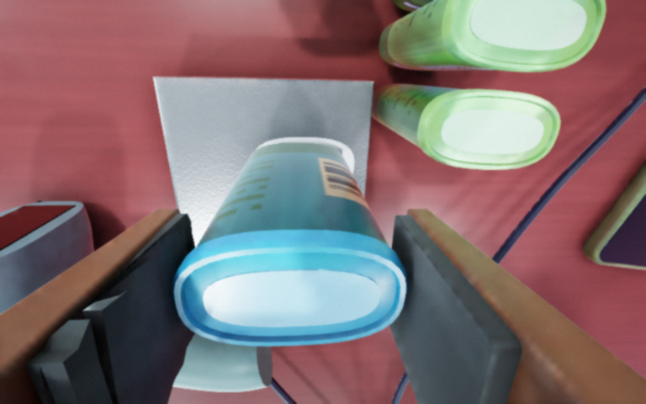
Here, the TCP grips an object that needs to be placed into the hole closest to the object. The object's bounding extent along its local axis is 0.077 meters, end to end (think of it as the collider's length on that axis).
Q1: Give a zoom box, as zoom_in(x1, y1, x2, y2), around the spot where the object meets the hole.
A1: zoom_in(100, 80, 370, 350)
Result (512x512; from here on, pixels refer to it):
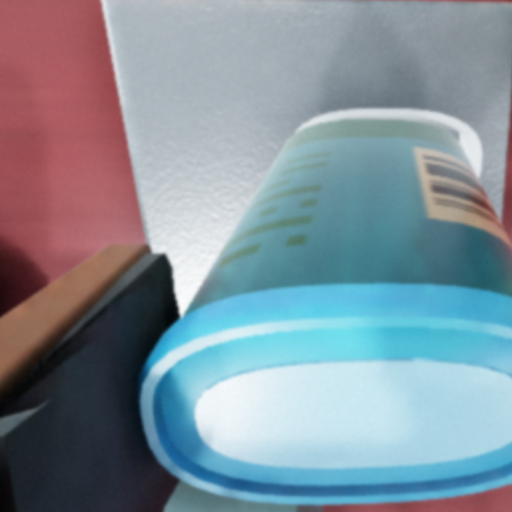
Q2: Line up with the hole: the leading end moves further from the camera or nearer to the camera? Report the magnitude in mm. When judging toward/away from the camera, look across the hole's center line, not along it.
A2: 4 mm further
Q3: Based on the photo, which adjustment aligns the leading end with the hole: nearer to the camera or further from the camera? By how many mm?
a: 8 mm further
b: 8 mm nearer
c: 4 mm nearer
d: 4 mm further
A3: d
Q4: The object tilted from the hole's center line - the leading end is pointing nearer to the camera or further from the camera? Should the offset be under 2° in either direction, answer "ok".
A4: ok
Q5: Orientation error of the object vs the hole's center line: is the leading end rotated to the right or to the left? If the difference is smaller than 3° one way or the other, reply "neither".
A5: neither
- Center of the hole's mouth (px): [386, 161]
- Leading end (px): [374, 168]
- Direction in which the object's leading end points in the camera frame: [-0.07, -0.39, 0.92]
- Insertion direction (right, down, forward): [-0.06, -0.40, 0.92]
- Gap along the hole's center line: 17 mm
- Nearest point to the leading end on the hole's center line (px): [386, 184]
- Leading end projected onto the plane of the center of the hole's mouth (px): [375, 147]
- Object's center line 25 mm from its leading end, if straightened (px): [372, 210]
